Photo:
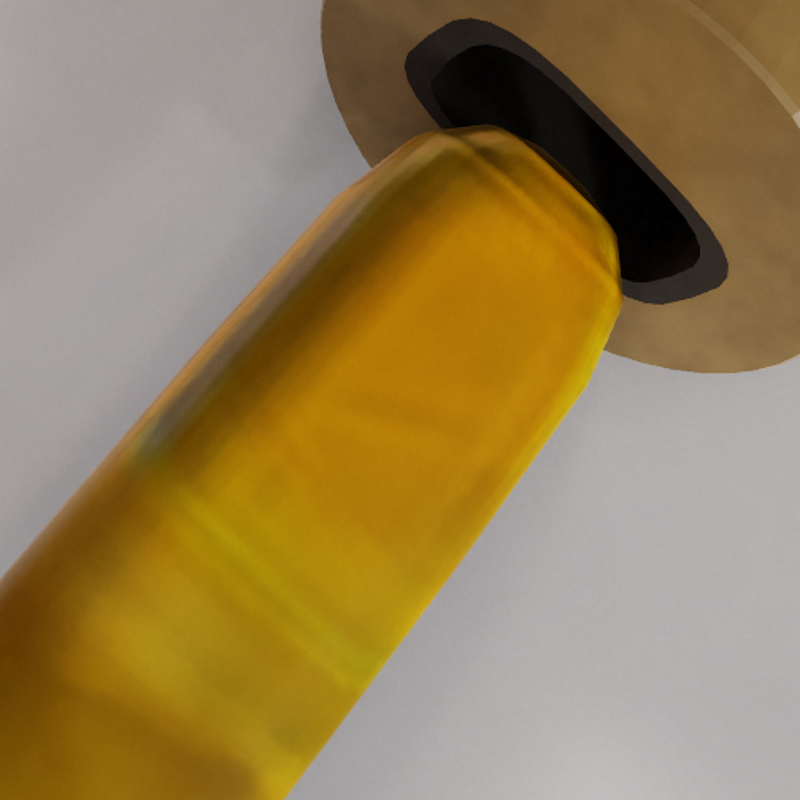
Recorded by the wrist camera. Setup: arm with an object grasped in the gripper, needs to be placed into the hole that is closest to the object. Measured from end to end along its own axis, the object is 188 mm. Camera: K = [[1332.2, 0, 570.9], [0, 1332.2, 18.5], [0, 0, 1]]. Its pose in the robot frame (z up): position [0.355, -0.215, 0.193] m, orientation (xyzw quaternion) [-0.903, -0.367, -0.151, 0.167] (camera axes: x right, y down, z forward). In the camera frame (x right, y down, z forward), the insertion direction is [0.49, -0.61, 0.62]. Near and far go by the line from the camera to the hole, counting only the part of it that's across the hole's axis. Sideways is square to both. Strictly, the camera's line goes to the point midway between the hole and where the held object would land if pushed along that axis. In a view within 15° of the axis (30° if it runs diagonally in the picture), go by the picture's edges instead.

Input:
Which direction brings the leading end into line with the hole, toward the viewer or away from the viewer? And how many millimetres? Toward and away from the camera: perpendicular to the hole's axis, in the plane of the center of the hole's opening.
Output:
Toward, 0.5 mm
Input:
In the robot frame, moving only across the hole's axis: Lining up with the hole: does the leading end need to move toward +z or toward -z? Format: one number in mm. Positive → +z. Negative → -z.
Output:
+0.5
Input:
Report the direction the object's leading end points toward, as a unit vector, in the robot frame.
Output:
[-0.03, 1.00, -0.05]
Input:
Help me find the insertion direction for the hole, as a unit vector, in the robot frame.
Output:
[0.00, 0.97, -0.25]
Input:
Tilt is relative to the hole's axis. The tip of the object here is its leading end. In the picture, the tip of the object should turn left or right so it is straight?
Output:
left
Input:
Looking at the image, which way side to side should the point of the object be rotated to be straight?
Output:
Left
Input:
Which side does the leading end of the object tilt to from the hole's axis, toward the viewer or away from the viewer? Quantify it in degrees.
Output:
Toward, 11°
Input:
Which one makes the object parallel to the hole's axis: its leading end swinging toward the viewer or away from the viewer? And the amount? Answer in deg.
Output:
Away, 11°
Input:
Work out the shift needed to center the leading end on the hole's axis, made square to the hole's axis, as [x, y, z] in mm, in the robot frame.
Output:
[0.1, 0.1, 0.5]
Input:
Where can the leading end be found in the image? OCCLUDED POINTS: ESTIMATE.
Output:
(557, 173)
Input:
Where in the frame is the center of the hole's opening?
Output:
(563, 168)
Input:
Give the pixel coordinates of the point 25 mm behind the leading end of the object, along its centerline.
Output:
(394, 380)
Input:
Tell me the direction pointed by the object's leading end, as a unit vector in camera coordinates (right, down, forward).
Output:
[0.57, -0.68, 0.46]
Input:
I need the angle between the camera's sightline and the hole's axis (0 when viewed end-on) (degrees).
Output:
57°
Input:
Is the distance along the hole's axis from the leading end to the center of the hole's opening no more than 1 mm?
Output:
Yes
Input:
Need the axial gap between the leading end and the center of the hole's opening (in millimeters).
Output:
0.6 mm
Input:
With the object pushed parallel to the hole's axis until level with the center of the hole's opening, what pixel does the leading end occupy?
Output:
(560, 169)
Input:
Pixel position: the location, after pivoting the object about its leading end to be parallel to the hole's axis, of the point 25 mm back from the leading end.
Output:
(410, 371)
